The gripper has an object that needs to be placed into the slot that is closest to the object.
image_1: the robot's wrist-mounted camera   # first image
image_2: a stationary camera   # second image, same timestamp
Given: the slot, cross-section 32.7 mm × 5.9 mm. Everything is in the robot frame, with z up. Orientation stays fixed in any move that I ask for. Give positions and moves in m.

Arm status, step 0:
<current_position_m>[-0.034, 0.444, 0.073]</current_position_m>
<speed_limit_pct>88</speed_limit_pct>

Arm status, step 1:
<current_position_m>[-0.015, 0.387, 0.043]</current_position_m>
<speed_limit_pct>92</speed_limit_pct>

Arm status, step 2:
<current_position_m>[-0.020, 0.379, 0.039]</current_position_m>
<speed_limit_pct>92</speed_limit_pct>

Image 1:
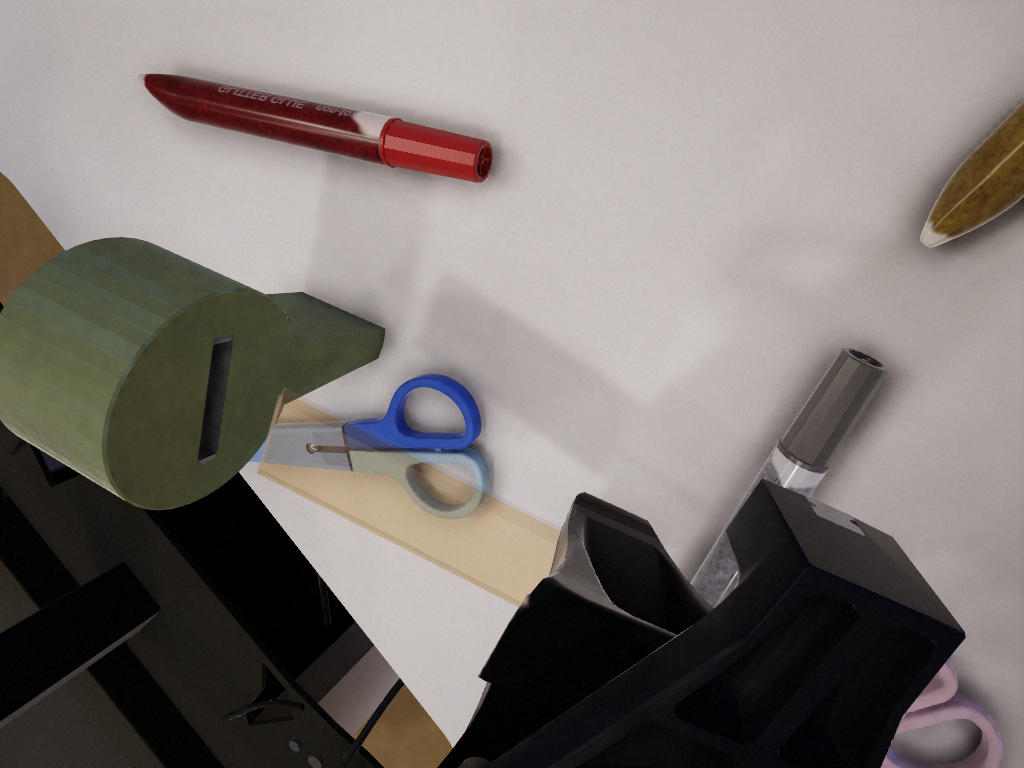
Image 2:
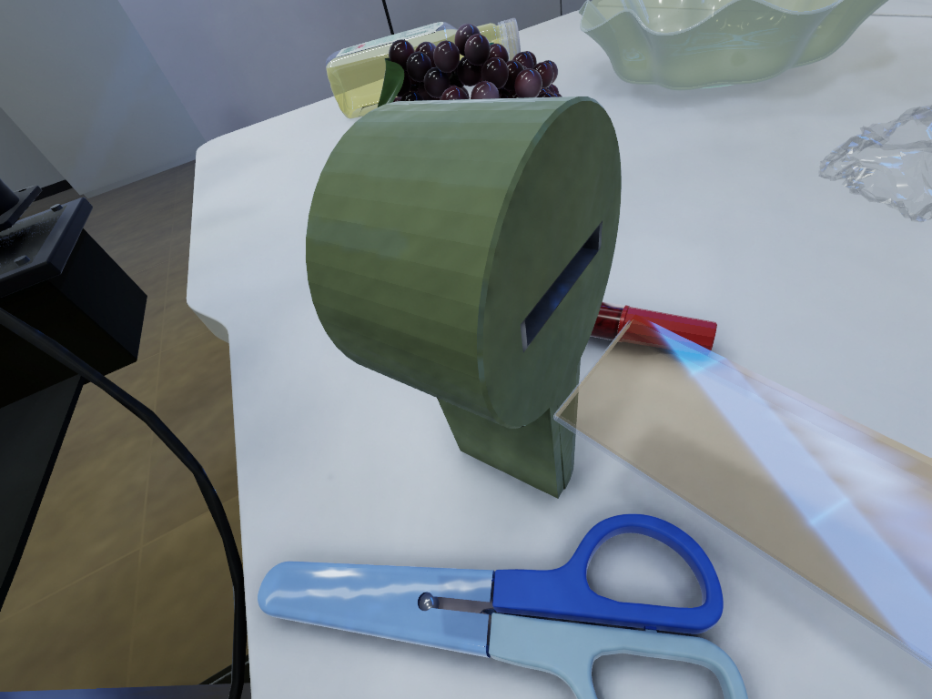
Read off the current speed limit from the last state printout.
92%
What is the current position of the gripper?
[-0.020, 0.379, 0.039]
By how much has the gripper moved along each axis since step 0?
[0.014, -0.065, -0.034]
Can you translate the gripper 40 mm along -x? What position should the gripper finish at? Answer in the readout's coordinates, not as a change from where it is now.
[-0.060, 0.379, 0.039]
